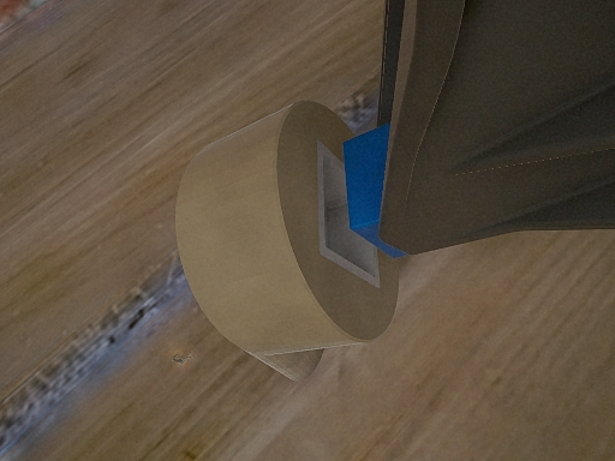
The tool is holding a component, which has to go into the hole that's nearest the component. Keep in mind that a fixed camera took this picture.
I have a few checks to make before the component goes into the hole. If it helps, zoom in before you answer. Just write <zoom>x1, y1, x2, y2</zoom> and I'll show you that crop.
<zoom>240, 40, 540, 340</zoom>
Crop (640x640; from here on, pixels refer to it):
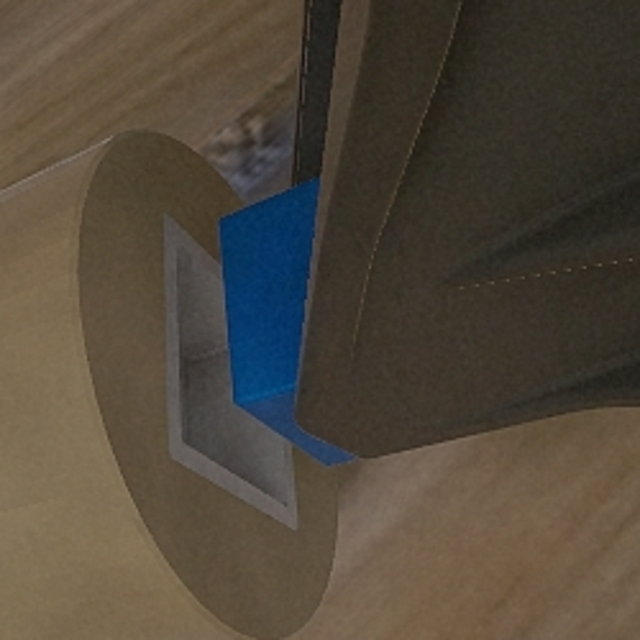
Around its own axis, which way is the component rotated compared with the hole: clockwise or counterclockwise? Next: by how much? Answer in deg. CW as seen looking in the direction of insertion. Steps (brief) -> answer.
Across its leading end, its midline runs from [263, 263] to [282, 440]
Matched to the hole, that would run from [264, 264] to [281, 439]
So it's rolled about 2° counterclockwise
Final answer: Counterclockwise, 2°
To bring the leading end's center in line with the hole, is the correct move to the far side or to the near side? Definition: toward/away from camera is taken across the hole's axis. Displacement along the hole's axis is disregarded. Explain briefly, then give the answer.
Leading end at [272, 347], hole at [234, 378]
Gap along the axis ≈ 7.4 mm
Pushed straight in, it lands at [220, 363]
Its miss has a component of 8.5 px to the near side
Scale that way ≈ 3.15 px/mm
Offset = 8.5 / 3.15 = 2.7 mm
Final answer: Far side
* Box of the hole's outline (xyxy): [175, 239, 288, 507]
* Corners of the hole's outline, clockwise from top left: [175, 239], [274, 331], [288, 507], [181, 441]
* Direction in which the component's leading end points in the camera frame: [-0.83, 0.26, 0.50]
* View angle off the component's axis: 69°
